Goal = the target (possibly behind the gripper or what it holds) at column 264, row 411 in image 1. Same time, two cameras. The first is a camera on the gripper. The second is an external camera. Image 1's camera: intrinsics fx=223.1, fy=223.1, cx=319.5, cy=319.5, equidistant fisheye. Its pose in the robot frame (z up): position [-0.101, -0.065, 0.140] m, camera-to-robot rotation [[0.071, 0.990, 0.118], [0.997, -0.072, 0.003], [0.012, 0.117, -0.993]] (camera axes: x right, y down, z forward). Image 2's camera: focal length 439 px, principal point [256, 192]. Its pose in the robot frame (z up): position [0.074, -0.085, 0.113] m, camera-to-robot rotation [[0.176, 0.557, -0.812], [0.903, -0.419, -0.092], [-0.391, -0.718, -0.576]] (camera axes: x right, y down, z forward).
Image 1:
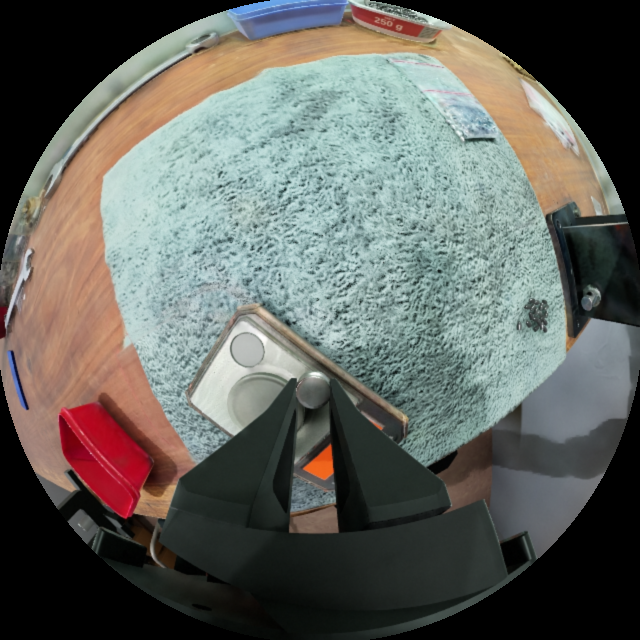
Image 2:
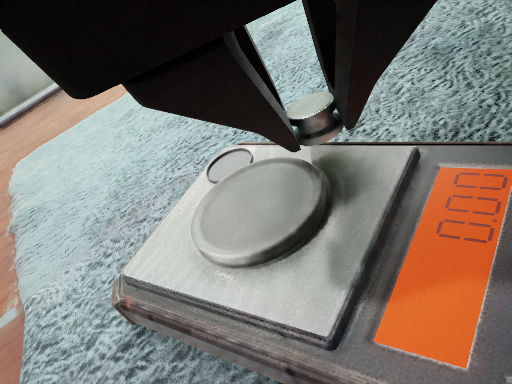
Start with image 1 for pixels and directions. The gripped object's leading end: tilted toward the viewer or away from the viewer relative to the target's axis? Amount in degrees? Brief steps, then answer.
If it were straight, the gripped object would be seen about 24° from end-on
It's seen about 19° from end-on
Its back end leans 24 - 19 = 5° toward the viewer, so its leading end points away from the viewer
Final answer: 5° away
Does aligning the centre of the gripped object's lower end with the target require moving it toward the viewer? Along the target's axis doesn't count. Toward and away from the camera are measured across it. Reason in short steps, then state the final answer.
Image 1: leading end at [313, 385], target at [264, 411]
Image 2: leading end at [320, 132], target at [254, 203]
Let g be the gap along the axis, d the offset away from image 1's camera, and s the offset to the right in image 1
s ≈ 21.9 mm
In image 1 it looks -21.9 mm out along the axis: 0.55 g + 0.83 d - 0.13 s = -21.9
In image 2 it looks 10.3 mm out along the axis: 0.8 g - 0.53 d - 0.28 s = 10.3
Solving: g = 3.7 mm, d = -25.4 mm
Final answer: No
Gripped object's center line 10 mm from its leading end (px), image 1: [313, 392]
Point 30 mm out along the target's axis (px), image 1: [251, 442]
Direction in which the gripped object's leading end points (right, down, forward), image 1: [-0.01, -0.04, 1.00]
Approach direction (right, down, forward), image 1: [-0.01, -0.12, 0.99]
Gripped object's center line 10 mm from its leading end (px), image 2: [310, 106]
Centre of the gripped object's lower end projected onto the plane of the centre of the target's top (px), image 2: [323, 140]
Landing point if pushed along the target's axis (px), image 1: [313, 383]
